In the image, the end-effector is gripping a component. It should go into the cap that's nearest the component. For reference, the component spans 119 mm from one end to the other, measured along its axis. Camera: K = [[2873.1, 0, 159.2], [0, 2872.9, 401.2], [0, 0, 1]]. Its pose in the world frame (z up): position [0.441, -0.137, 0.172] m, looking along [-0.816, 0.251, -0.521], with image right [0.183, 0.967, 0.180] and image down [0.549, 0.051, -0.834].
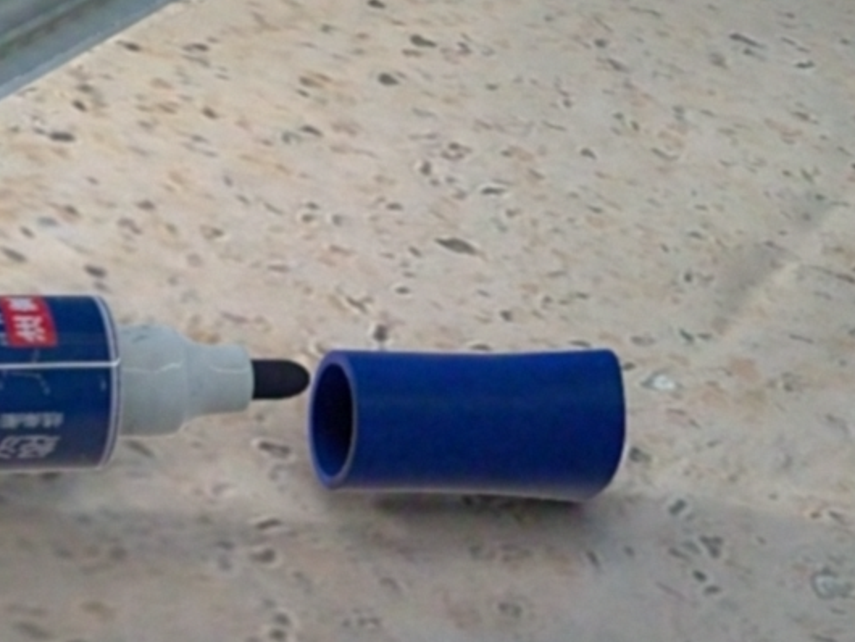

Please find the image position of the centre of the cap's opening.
(331, 419)
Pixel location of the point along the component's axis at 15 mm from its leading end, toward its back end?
(177, 381)
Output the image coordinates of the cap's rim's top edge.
(333, 362)
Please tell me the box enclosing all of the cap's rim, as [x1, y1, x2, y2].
[311, 363, 353, 476]
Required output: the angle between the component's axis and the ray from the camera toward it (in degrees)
70 degrees
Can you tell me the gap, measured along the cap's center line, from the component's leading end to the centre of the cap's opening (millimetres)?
3.6 mm
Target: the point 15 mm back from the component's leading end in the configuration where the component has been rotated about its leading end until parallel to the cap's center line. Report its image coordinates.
(178, 375)
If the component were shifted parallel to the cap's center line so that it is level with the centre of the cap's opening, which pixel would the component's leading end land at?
(341, 379)
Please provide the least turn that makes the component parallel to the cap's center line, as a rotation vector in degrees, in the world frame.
[-3, 0, -1]
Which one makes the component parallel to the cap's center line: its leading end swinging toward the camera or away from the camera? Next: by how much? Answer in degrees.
Away, 1 degree
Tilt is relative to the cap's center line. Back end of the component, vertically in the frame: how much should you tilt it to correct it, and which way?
2°, up
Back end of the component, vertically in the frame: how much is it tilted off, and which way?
2°, down
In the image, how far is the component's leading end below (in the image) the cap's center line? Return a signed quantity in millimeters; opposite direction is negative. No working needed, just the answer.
-4.4
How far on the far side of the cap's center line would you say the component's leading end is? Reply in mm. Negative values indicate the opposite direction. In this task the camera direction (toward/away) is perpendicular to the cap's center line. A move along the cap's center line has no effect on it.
-2.5
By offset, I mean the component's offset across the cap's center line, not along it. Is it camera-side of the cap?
Yes.
